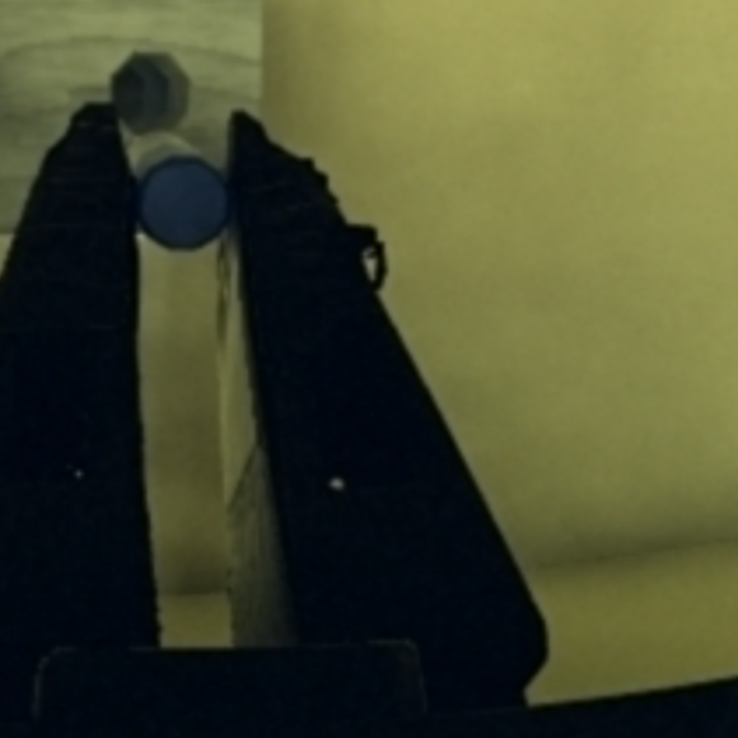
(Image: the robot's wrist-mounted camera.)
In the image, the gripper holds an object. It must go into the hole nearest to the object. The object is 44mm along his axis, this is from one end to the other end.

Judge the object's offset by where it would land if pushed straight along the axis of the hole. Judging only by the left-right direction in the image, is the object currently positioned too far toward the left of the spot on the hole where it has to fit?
No
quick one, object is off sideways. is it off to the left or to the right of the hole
to the right
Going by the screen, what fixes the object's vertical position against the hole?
Bring it higher
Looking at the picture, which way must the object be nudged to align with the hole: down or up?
Up
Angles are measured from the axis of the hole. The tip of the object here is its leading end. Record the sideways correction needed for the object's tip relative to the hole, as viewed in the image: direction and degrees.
Left, 10.0°
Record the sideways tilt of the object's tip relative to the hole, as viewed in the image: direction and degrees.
Right, 10.0°
